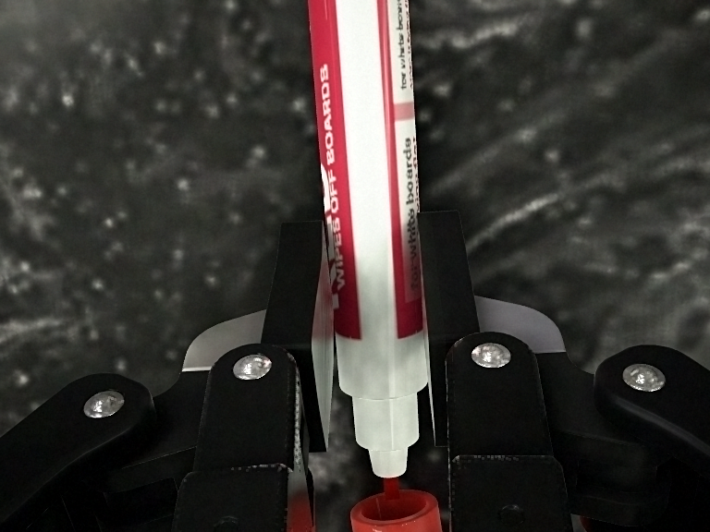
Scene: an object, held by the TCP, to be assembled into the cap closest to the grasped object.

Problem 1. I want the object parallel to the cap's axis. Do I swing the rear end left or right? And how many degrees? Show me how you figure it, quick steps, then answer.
Leading end at (391, 496)
50 mm back along its center line: (374, 246)
If it were straight, that would be at (351, 244)
The difference has a component of 22.3 px right
At about 5.39 px/mm, that's 22.3 / 5.39 = 4.1 mm
Its rear end leans asin(4.1 / 50) = 5° that way, so its leading end points left
Final answer: Left, 5°
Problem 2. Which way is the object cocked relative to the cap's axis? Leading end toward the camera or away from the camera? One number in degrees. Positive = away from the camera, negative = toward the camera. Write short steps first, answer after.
If it were straight, the object would be seen about 69° from end-on
It's seen about 62° from end-on
Its rear end leans 69 - 62 = 7° toward the camera, so its leading end points away from the camera
Final answer: 7
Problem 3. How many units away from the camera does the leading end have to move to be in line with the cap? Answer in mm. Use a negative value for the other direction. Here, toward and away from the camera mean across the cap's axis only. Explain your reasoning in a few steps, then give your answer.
Leading end at (391, 496), cap at (393, 506)
Gap along the axis ≈ 1.5 mm
Pushed straight in, it lands at (392, 503)
Its miss has a component of 3.2 px away from the camera
Scale that way ≈ 1.97 px/mm
Offset = 3.2 / 1.97 = 1.6 mm
Final answer: -1.6
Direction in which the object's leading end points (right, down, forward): [0.07, 0.97, 0.22]
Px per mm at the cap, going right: 5.2
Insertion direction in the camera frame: [0.16, 0.98, 0.10]
